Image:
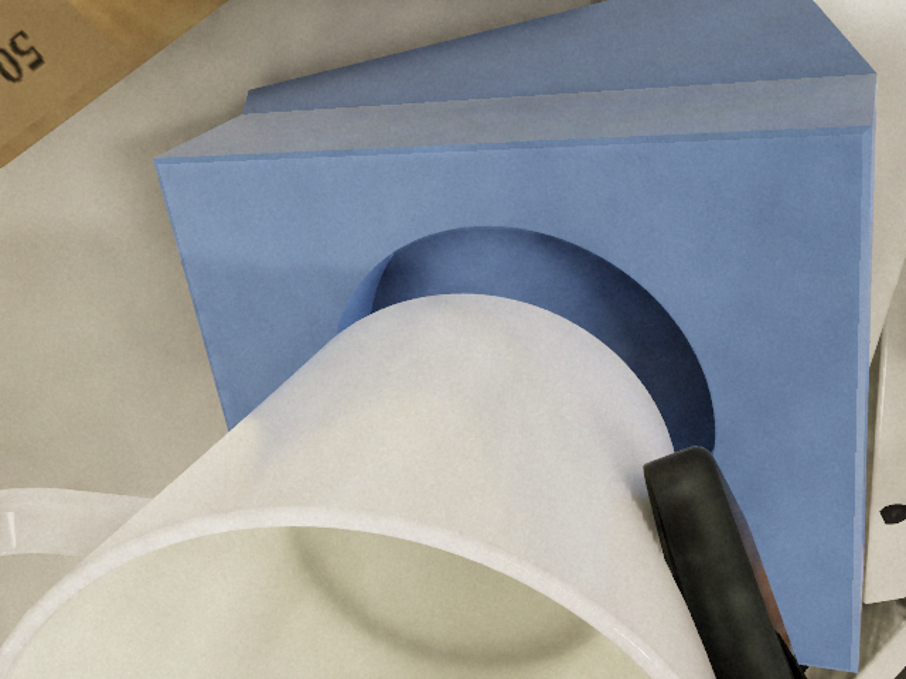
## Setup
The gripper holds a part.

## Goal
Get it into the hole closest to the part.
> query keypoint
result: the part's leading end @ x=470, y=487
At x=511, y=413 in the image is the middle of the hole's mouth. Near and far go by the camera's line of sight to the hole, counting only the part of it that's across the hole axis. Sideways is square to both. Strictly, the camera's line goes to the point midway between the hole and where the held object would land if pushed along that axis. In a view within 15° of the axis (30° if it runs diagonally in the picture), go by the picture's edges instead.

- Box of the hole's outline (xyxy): [332, 226, 715, 573]
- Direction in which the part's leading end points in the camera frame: [0.16, -0.30, 0.94]
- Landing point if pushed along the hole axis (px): x=505, y=430
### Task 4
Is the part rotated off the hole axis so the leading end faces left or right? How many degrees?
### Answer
Left, 6.3°
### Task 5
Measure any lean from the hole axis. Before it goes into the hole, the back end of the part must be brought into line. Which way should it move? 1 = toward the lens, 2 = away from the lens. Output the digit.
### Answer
2
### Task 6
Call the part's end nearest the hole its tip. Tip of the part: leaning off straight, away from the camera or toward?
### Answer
Away
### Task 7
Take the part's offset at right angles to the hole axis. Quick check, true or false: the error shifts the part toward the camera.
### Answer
False
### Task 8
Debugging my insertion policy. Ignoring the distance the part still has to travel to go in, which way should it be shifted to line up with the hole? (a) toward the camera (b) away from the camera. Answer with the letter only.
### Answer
a
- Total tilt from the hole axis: 16.0°
